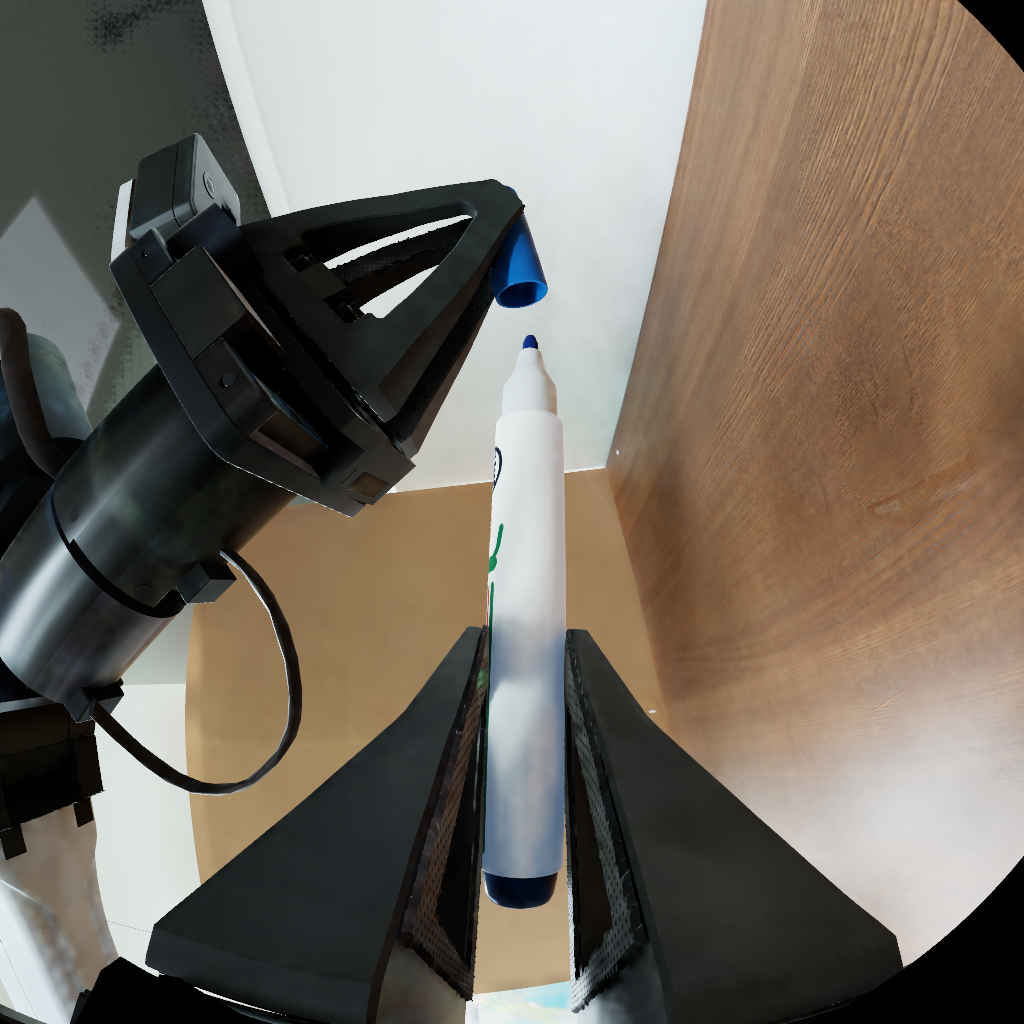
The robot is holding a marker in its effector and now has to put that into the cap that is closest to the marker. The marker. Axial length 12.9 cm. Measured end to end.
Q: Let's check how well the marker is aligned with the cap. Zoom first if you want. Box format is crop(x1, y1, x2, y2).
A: crop(350, 250, 590, 490)
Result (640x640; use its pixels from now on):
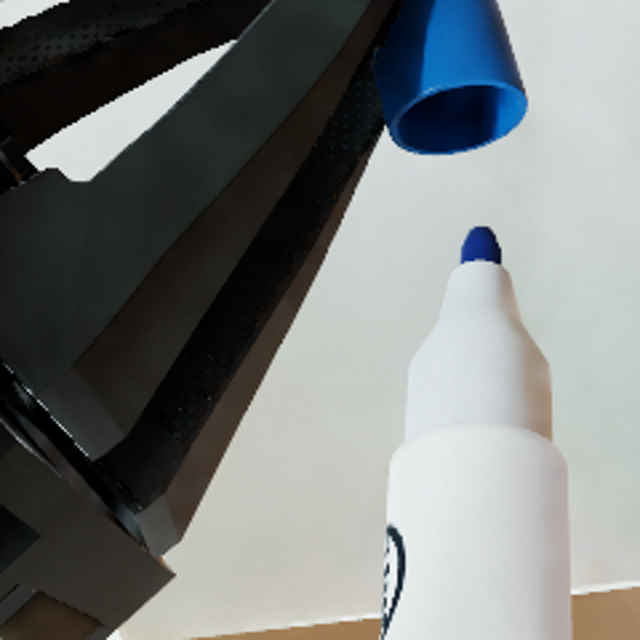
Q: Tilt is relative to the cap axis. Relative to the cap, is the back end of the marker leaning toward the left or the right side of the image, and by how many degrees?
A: Toward the left side, 11.0 degrees
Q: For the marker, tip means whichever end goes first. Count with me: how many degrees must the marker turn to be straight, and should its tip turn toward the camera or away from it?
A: 16.8 degrees, toward the camera.
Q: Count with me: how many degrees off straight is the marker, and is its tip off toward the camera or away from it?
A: 16.8 degrees, away from the camera.
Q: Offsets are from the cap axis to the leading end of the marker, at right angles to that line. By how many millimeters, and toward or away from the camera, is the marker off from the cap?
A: 8.4 mm toward the camera.
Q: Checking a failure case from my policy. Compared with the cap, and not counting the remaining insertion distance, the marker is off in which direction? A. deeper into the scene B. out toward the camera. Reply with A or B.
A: B
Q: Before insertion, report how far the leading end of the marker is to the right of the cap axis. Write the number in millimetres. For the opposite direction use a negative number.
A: -0.7
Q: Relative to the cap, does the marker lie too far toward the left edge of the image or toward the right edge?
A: It lies too far toward the left edge.
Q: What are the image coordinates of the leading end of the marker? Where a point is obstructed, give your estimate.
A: (481, 229)
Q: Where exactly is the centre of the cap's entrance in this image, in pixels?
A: (458, 119)
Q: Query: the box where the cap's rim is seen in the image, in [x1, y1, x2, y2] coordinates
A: [397, 85, 520, 151]
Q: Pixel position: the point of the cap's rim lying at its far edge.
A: (466, 148)
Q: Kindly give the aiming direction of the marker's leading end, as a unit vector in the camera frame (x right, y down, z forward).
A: [0.03, -0.93, 0.37]
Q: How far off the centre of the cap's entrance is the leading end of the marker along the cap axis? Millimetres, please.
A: 17.6 mm
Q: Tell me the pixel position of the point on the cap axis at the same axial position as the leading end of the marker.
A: (496, 261)
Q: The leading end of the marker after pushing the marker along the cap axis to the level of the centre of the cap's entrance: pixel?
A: (442, 81)
